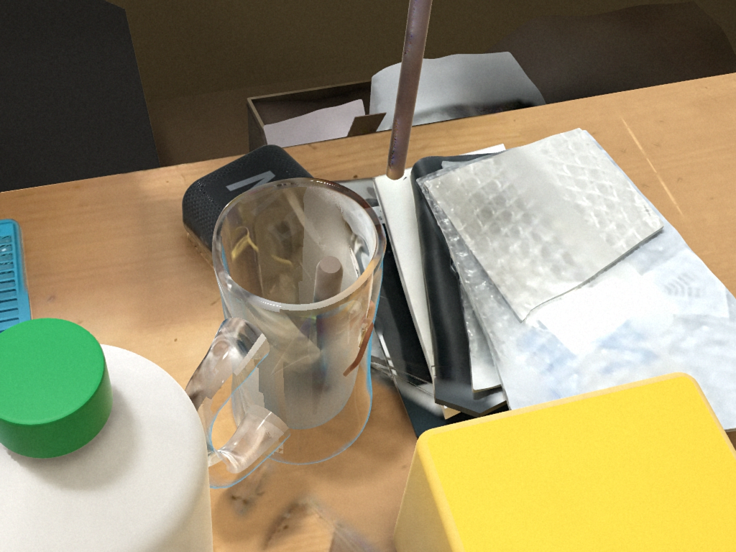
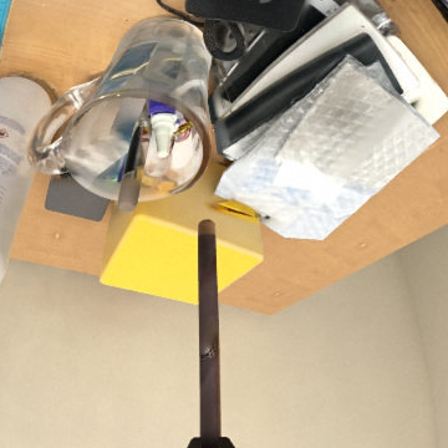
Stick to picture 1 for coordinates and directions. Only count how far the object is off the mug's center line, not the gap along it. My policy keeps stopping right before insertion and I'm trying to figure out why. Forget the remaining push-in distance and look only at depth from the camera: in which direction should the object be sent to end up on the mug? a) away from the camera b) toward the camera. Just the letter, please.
b
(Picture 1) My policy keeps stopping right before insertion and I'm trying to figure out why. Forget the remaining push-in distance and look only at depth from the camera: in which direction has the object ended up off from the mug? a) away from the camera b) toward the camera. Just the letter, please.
a
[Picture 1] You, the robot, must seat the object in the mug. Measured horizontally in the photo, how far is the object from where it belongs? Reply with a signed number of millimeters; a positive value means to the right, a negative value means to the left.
+36.1 mm
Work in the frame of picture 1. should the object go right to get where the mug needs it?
no
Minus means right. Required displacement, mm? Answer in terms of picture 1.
36.1 mm
